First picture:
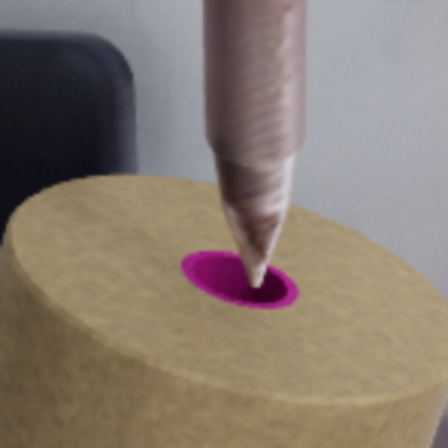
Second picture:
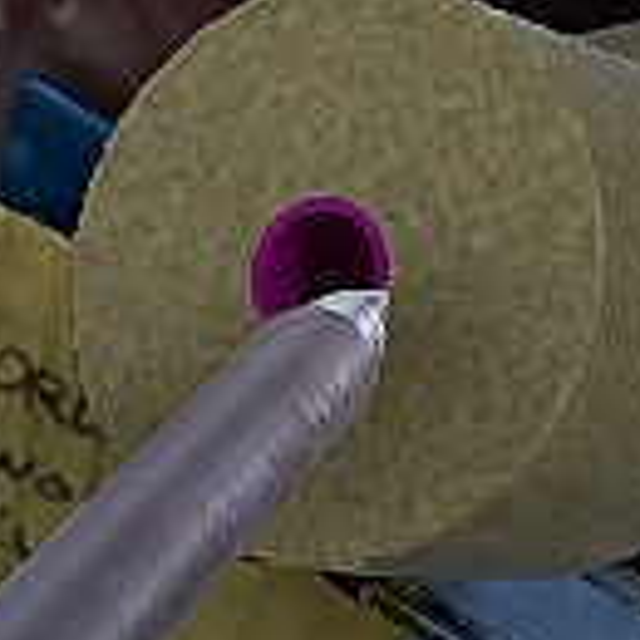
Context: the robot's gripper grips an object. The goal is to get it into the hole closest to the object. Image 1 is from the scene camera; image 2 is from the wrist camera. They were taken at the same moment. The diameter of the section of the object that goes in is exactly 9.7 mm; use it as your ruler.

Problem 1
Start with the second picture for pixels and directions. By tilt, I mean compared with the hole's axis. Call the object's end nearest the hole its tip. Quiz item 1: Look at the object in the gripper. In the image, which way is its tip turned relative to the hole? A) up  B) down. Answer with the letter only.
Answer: A
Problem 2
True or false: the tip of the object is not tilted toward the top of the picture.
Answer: False
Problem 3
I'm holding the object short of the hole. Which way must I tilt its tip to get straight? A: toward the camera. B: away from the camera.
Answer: A
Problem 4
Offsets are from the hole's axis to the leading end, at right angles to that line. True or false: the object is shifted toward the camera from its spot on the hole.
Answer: True
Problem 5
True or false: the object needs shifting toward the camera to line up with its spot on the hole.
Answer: False
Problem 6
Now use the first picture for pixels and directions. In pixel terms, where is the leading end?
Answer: (255,284)
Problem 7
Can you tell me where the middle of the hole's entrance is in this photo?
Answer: (240,279)
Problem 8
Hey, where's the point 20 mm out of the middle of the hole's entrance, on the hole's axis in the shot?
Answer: (292,109)
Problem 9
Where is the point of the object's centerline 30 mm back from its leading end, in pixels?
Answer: (255,58)
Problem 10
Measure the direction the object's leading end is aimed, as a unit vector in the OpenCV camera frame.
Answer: [-0.10, 0.77, 0.64]
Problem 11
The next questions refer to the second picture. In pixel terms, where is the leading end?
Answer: (381,295)
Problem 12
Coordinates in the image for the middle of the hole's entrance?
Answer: (318,273)
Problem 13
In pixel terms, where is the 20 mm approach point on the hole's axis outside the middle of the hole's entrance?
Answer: (195,247)
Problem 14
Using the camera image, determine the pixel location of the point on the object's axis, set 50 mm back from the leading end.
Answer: (198,492)
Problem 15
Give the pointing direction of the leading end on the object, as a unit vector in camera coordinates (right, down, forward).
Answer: [0.42, -0.38, 0.82]
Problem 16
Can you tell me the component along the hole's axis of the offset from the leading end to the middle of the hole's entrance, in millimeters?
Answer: 3 mm
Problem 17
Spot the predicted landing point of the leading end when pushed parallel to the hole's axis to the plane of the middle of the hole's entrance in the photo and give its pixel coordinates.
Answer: (400,299)
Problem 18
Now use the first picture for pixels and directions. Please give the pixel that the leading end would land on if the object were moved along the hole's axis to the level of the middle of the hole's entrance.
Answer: (246,313)
